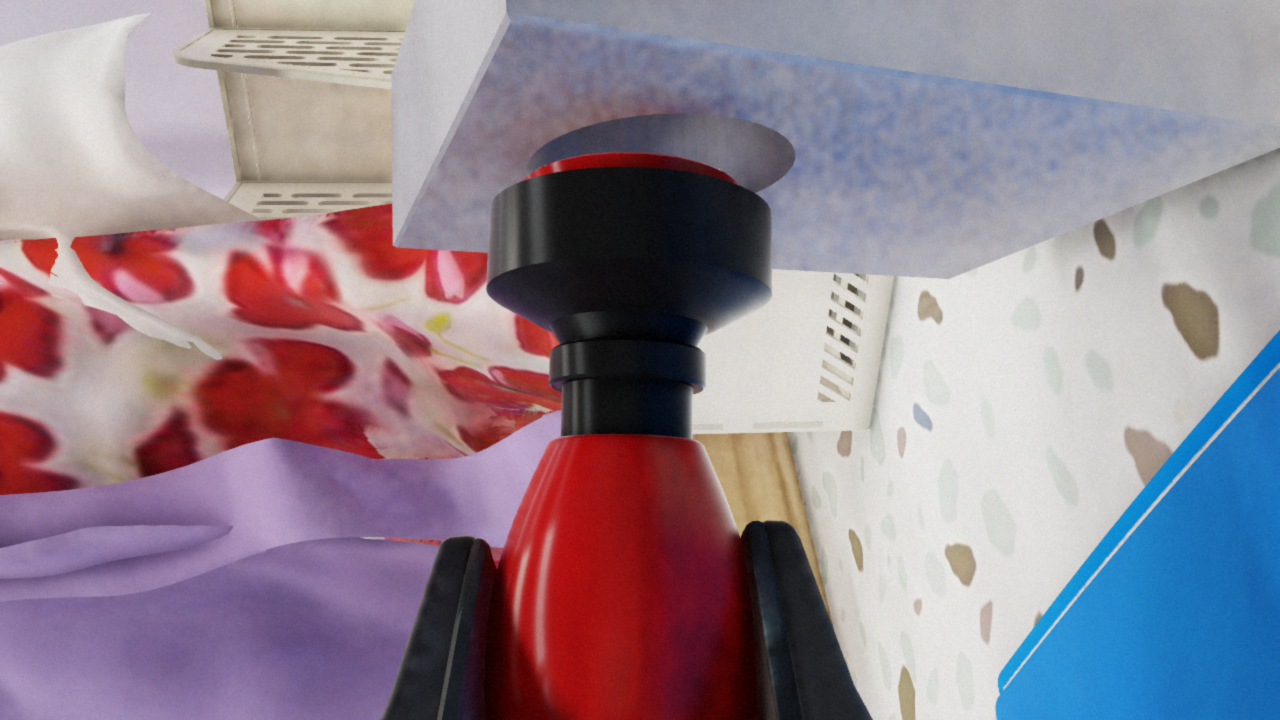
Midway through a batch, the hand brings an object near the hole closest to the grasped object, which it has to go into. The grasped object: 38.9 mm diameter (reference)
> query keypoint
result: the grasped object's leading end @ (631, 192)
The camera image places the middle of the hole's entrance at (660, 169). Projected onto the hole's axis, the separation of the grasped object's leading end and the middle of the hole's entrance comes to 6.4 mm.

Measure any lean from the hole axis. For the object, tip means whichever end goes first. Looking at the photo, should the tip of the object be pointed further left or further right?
It should be pointed further left.

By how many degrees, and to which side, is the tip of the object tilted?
3.9° to the right

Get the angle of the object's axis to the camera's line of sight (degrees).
70.3°

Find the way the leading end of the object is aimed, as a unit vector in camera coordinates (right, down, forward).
[0.02, -0.98, 0.18]

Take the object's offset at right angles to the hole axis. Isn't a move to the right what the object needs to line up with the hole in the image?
Yes

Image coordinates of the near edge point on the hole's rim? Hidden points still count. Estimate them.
(659, 113)

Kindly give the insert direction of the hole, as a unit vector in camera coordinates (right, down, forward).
[-0.05, -0.98, 0.18]

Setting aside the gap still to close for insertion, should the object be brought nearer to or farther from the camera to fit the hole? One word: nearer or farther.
farther

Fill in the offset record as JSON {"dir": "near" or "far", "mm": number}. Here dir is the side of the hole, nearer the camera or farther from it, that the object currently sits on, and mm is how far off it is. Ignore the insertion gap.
{"dir": "near", "mm": 8.6}

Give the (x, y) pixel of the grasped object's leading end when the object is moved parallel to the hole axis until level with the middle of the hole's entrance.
(629, 149)
